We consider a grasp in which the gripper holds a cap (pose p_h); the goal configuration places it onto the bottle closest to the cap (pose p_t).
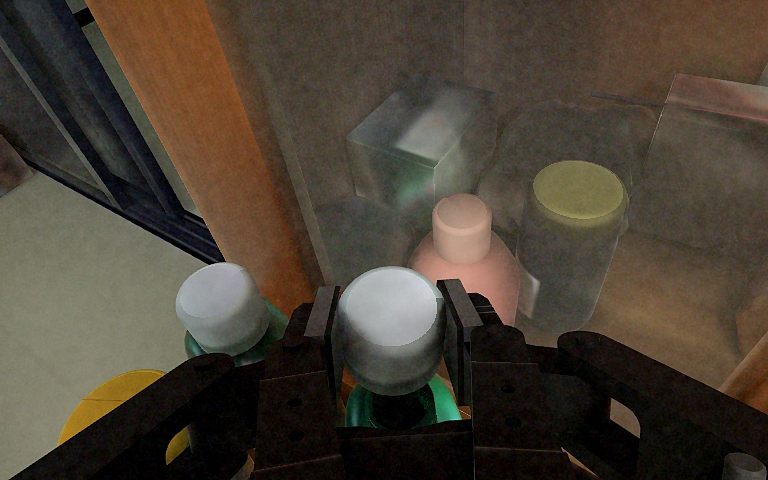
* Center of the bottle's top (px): (399, 402)
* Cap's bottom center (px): (392, 348)
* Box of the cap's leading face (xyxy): [342, 305, 442, 395]
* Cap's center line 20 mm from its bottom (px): (391, 313)
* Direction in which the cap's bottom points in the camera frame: [0.03, 0.65, 0.76]
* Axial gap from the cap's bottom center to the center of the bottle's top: 12.5 mm
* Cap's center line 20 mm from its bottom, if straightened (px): (385, 312)
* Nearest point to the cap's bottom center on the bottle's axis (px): (395, 384)
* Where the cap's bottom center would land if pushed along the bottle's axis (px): (396, 367)

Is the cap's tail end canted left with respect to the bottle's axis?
No

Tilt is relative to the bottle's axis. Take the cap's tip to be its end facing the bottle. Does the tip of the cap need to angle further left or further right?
Further right

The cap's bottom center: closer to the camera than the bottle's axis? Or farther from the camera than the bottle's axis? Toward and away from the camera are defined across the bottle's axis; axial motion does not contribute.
Farther

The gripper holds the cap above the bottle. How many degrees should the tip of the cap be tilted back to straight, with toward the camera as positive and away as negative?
+2°
